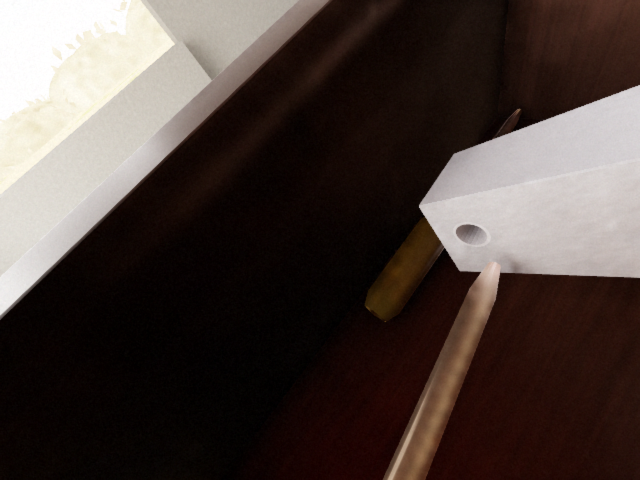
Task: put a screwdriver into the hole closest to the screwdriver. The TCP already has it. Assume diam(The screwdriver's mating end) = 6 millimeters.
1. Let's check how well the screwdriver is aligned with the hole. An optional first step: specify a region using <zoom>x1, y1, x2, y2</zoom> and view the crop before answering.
<zoom>390, 220, 590, 420</zoom>
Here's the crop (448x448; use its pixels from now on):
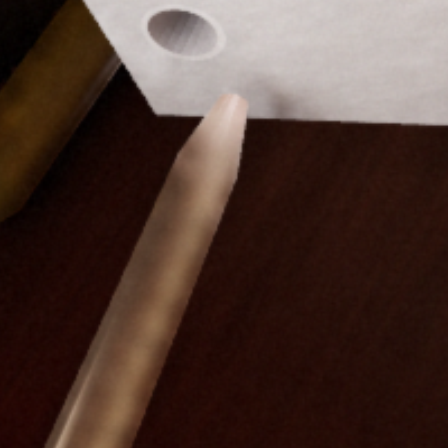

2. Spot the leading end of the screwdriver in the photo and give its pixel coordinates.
[233, 102]

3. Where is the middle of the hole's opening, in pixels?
[181, 33]

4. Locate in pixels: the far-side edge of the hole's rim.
[174, 53]

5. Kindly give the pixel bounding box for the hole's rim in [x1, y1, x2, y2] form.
[147, 9, 218, 56]

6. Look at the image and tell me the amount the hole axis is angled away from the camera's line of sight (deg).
47

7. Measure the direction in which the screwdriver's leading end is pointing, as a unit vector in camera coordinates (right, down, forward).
[0.59, -0.69, 0.41]

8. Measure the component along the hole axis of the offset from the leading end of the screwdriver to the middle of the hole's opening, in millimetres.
4.6

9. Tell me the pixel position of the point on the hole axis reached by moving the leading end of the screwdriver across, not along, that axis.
[168, 58]

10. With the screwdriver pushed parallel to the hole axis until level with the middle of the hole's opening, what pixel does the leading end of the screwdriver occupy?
[244, 75]

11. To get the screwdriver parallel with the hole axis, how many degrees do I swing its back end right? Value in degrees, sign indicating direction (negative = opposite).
0

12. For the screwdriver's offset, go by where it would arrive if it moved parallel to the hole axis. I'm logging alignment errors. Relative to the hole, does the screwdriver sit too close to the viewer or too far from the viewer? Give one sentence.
It sits too far from the viewer.

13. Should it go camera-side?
Yes.
